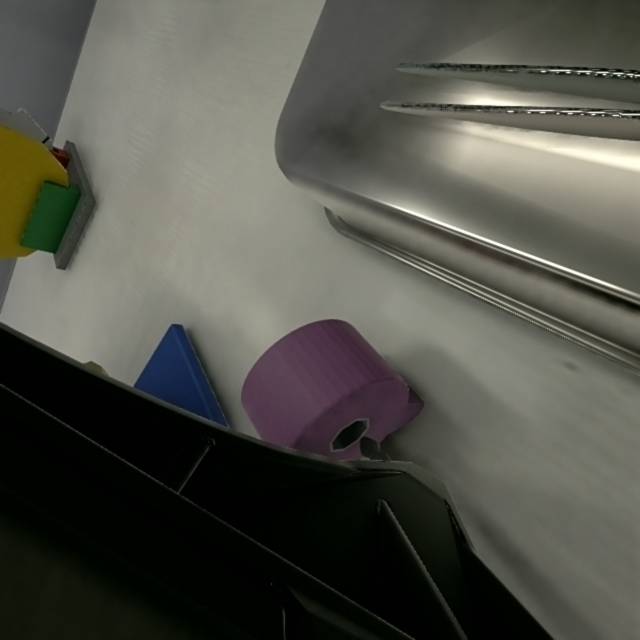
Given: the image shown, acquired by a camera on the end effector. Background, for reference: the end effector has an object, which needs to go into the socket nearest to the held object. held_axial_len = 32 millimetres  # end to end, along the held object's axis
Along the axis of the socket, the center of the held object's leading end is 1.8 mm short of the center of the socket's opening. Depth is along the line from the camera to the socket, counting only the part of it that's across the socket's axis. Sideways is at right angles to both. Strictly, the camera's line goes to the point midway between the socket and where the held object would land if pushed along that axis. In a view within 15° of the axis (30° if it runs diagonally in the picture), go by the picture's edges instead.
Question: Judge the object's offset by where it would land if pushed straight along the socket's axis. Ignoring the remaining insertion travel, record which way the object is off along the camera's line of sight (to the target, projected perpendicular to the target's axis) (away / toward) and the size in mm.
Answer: Away, 3.5 mm

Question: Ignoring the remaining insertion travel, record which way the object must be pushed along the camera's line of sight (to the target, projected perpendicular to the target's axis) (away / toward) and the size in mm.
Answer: Toward, 3.5 mm
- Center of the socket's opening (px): (350, 435)
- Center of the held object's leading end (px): (362, 438)
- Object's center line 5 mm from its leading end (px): (371, 451)
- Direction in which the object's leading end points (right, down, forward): [-0.51, -0.61, 0.61]
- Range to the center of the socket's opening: 13.6 cm
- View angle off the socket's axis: 68°
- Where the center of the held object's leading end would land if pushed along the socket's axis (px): (358, 433)
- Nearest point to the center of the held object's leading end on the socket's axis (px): (353, 439)
